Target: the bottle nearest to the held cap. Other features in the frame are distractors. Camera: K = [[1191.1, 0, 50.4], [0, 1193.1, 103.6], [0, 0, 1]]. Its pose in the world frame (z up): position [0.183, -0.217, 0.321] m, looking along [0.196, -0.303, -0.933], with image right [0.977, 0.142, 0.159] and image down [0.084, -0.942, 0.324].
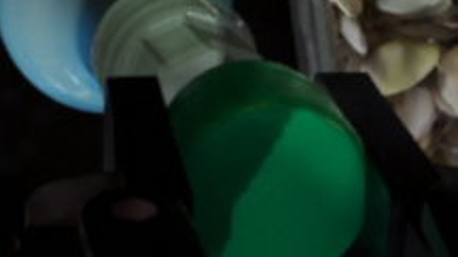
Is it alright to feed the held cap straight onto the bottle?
Not yet. Swing the held cap's rear end 7° to the right and 2° toward the bottom of the picture, pivoting on its leading end. Then guide it straight on.
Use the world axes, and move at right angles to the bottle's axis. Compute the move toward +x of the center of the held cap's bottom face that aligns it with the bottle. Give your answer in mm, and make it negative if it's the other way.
-1.4
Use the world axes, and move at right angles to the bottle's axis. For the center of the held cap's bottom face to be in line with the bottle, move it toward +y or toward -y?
+y
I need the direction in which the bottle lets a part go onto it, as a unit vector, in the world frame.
[0.00, 0.00, -1.00]
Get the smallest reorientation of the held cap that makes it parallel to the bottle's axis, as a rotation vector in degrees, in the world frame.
[1, 8, 0]
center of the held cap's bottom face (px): x=245, y=147
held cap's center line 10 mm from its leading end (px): x=259, y=172
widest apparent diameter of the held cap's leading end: 184 px
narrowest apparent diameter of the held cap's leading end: 170 px
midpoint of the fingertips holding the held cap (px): x=231, y=136
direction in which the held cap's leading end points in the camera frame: [-0.03, -0.29, 0.96]
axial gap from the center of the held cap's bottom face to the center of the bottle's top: 12.6 mm
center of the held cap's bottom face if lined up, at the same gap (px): x=237, y=138
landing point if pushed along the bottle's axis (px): x=218, y=116
